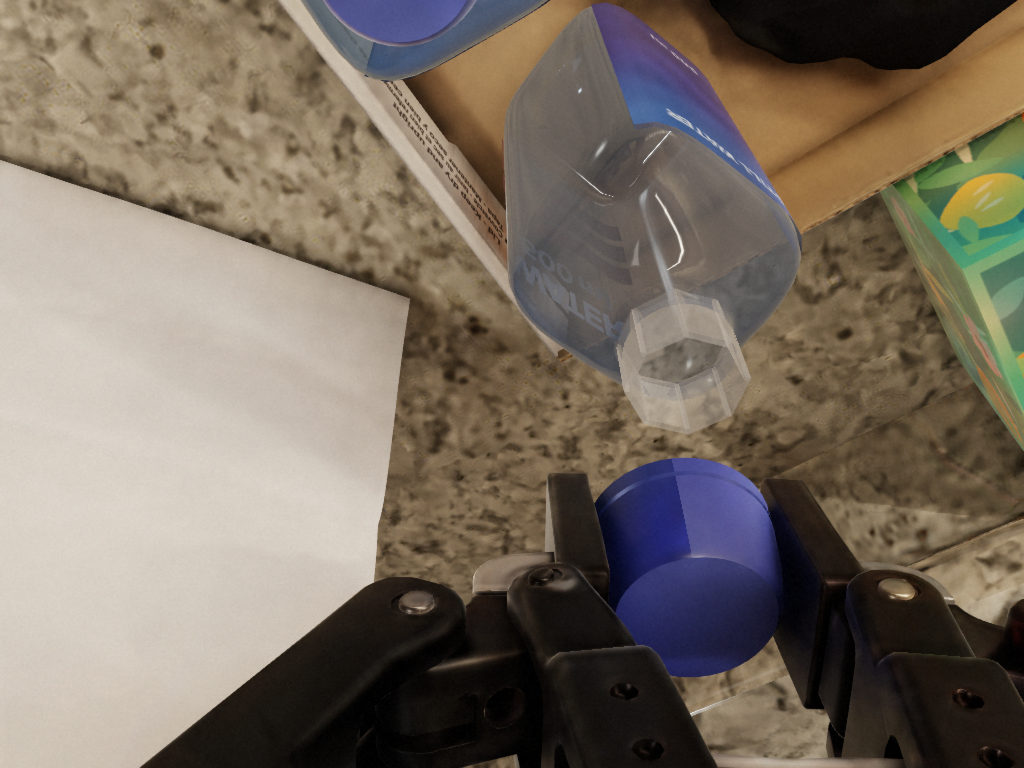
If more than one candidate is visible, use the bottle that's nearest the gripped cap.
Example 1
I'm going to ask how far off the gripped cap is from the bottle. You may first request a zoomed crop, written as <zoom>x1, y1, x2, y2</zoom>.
<zoom>460, 210, 940, 690</zoom>
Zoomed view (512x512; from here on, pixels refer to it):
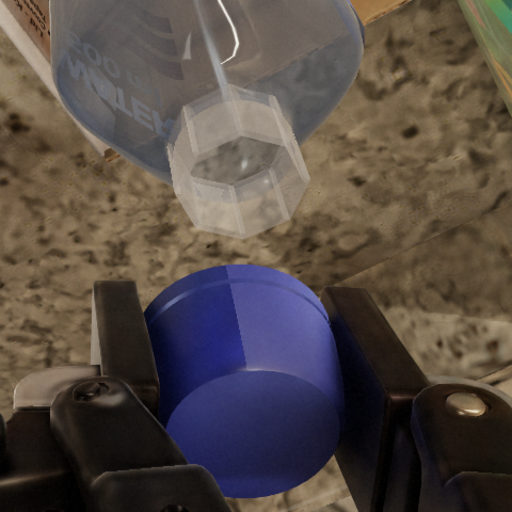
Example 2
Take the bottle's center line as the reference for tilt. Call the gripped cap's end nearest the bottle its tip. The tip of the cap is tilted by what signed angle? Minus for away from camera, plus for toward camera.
-4°
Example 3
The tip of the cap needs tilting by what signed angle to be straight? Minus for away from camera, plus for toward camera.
+4°
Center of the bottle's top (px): (242,186)
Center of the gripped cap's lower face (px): (230,340)
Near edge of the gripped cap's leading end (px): (211,263)
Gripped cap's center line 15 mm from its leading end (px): (244,405)
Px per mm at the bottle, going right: 5.2
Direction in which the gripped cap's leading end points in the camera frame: [0.01, -0.51, 0.86]
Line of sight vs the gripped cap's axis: 40°
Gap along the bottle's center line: 42 mm
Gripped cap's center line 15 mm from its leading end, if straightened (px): (244,410)
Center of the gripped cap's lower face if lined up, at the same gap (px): (281,336)
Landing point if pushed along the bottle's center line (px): (200,190)
